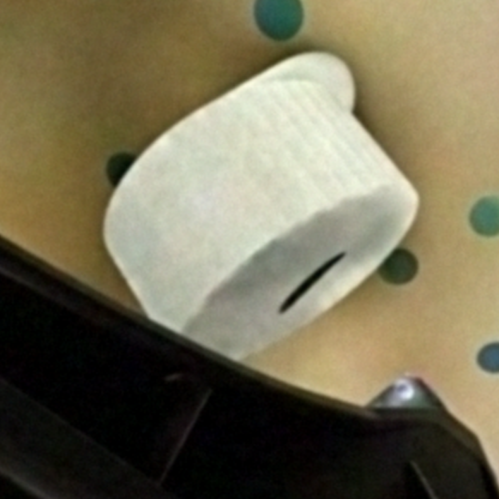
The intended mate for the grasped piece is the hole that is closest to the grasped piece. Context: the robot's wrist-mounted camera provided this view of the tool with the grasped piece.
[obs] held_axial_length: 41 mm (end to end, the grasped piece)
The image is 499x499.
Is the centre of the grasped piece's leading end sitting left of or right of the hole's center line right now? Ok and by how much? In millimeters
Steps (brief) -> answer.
Leading end at (381, 392), hole at (306, 285)
Gap along the axis ≈ 32.9 mm
Pushed straight in, it lands at (303, 282)
Its miss has a component of 1.7 px left
Scale that way ≈ 3.98 px/mm
Offset = 1.7 / 3.98 = 0.4 mm
=> left, 0.4 mm
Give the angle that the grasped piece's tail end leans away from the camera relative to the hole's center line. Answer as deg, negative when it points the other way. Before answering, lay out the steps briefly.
If it were straight, the grasped piece would be seen about 87° from end-on
It's seen about 88° from end-on
Its tail end leans 88 - 87 = 1° away from the camera, so its leading end points toward the camera
=> +1
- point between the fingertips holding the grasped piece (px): (417, 450)
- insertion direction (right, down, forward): [-0.58, -0.77, 0.25]
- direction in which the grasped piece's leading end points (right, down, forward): [-0.59, -0.77, 0.23]
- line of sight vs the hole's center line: 73 degrees
